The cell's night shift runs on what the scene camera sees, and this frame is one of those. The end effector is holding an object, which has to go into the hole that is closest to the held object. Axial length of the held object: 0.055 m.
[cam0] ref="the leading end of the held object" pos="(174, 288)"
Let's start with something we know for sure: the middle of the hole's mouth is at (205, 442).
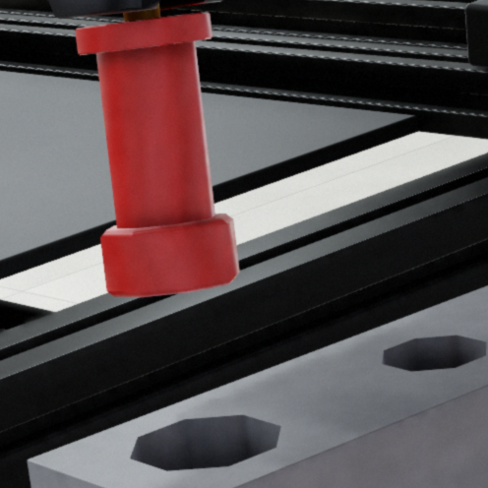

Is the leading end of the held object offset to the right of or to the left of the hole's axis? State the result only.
Left
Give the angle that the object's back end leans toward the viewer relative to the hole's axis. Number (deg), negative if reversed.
-11
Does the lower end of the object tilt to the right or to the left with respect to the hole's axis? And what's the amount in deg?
Left, 1°
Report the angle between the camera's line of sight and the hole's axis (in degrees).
70°
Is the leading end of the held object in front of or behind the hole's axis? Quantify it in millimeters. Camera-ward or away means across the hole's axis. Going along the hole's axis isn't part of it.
Behind, 12.2 mm
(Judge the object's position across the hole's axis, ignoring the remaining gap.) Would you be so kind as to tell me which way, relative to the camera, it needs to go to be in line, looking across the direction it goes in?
Toward the camera
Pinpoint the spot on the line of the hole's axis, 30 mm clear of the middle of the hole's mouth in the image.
(180, 246)
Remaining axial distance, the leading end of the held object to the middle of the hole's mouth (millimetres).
20.4 mm
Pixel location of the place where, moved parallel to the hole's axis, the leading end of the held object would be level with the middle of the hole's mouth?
(191, 416)
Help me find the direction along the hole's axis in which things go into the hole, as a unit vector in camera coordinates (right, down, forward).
[0.15, 0.95, 0.29]
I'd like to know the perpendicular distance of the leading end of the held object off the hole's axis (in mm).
12.3 mm
